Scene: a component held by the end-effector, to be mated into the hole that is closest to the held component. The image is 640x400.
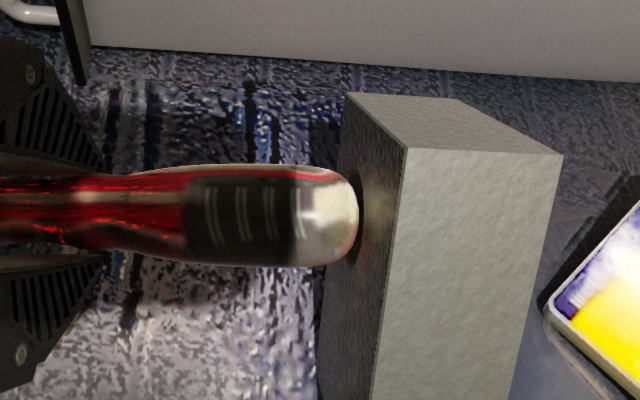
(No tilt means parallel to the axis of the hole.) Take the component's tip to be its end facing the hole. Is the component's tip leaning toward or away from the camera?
It's leaning toward the camera.
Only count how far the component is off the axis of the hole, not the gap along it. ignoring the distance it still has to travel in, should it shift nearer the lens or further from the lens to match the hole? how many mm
further from the lens, 13.2 mm
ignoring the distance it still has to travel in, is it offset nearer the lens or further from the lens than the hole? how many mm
nearer the lens, 13.2 mm
